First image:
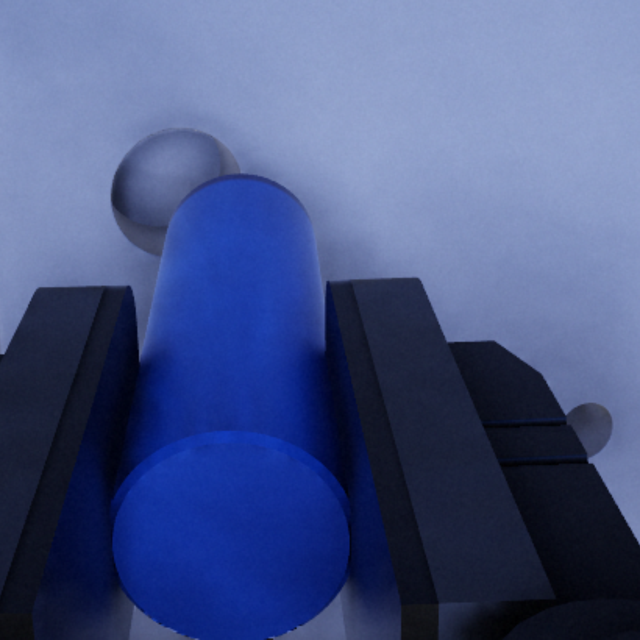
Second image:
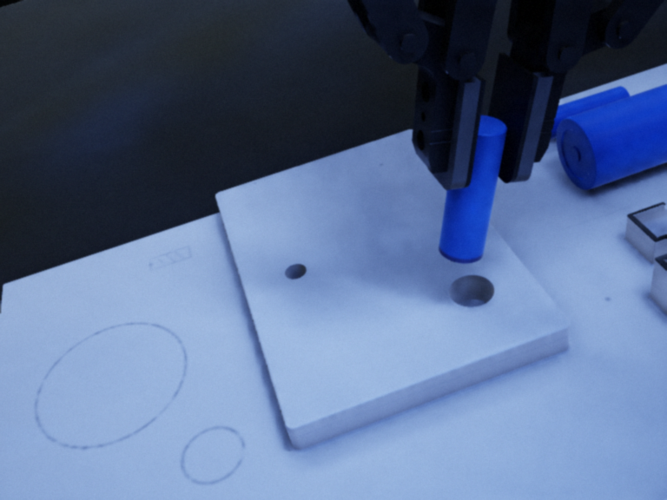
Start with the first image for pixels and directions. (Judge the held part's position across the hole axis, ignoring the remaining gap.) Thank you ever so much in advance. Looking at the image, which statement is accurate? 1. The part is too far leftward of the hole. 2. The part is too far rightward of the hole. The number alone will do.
2
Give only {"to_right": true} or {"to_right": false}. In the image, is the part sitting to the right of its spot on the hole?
{"to_right": true}
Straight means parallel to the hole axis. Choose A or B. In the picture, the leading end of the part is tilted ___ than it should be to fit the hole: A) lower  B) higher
B
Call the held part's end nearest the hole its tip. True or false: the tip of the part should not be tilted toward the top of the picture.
True
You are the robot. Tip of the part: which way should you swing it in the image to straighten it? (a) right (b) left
b
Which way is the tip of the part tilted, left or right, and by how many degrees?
Right, 14 degrees
